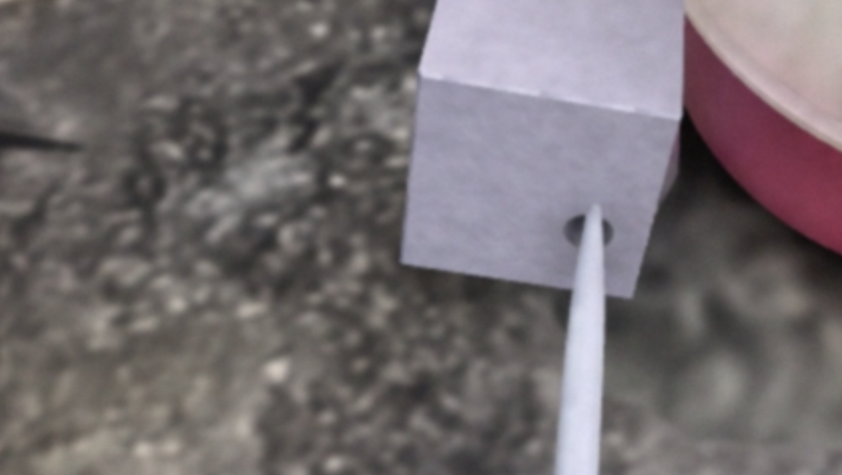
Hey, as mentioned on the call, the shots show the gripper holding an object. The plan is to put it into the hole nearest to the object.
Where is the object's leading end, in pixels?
[594, 209]

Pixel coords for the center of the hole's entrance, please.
[588, 232]

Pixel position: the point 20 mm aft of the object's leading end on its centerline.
[587, 302]

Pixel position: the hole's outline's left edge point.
[565, 229]

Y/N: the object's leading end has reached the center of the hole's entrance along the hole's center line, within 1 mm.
yes

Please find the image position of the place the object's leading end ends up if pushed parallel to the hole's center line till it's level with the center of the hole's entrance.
[594, 207]

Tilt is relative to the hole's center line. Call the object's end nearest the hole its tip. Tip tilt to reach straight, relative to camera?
2° away from the camera.

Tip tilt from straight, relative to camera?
2° toward the camera.

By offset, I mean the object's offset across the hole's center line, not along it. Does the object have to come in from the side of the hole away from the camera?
No

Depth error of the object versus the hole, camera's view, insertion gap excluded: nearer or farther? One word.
nearer
